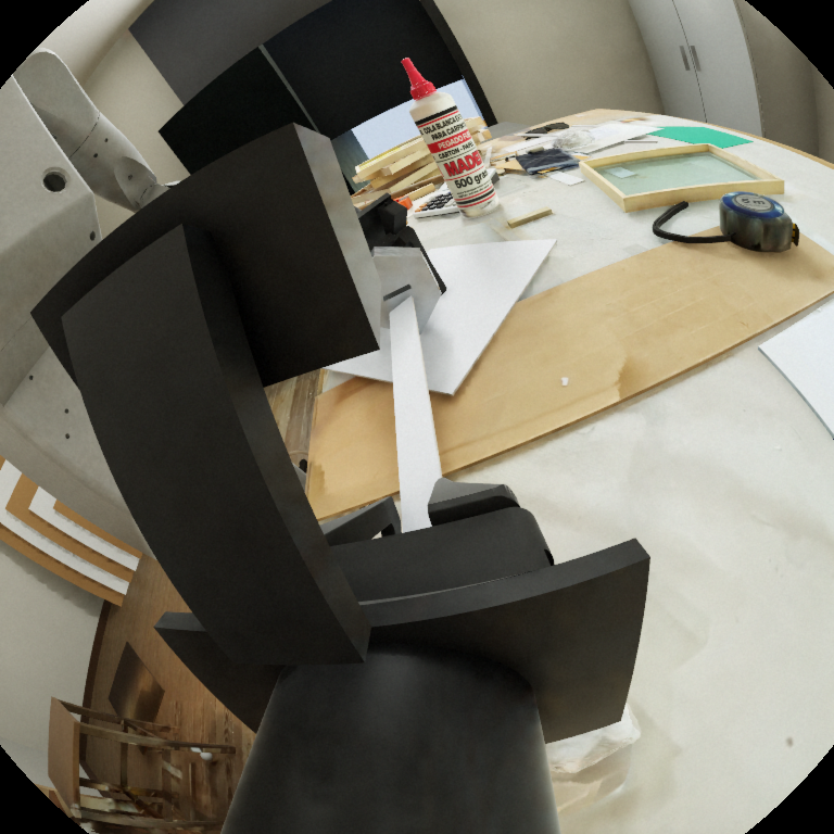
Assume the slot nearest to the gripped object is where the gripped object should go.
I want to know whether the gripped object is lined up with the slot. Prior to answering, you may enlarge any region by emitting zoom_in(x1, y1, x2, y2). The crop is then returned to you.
zoom_in(350, 270, 460, 380)
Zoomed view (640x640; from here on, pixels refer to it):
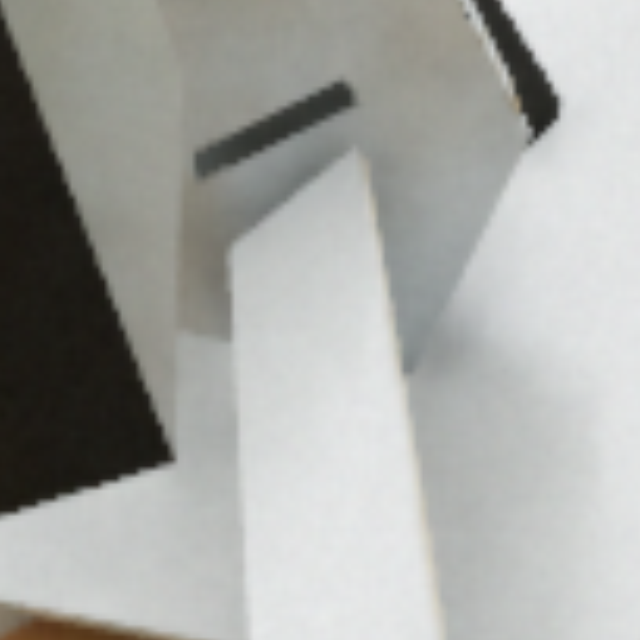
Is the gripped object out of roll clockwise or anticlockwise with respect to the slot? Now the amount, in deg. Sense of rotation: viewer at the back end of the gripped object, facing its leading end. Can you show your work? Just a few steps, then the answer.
Across its leading end, its midline runs from (234, 253) to (360, 152)
Matched to the slot, that would run from (222, 238) to (372, 168)
So it's rolled about 15° anticlockwise
Answer: Anticlockwise, 15 degrees
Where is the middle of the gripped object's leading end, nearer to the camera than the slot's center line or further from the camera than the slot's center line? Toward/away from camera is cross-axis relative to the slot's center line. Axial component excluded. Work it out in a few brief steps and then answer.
Leading end at (296, 203), slot at (269, 130)
Gap along the axis ≈ 3.2 mm
Pushed straight in, it lands at (295, 193)
Its miss has a component of 65.3 px further from the camera
Scale that way ≈ 6.31 px/mm
Offset = 65.3 / 6.31 = 10.3 mm
Answer: Further
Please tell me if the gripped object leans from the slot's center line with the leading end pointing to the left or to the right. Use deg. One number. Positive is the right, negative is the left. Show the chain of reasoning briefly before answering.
Leading end at (296, 203)
50 mm back along its center line: (317, 400)
If it were straight, that would be at (324, 394)
The difference has a component of 7.0 px to the left
At about 8.24 px/mm, that's 7.0 / 8.24 = 0.8 mm
Its back end leans asin(0.8 / 50) = 1° that way, so its leading end points to the right
Answer: 1
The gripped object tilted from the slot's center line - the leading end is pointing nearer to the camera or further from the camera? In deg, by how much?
Nearer, 1 degree
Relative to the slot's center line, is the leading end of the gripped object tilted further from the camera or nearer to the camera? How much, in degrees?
Nearer, 1 degree
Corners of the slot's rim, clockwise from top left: (181, 158), (345, 78), (359, 103), (195, 183)
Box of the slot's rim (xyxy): [181, 78, 359, 183]
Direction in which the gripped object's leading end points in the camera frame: [-0.09, -0.72, 0.69]
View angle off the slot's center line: 26 degrees
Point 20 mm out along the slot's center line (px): (278, 196)
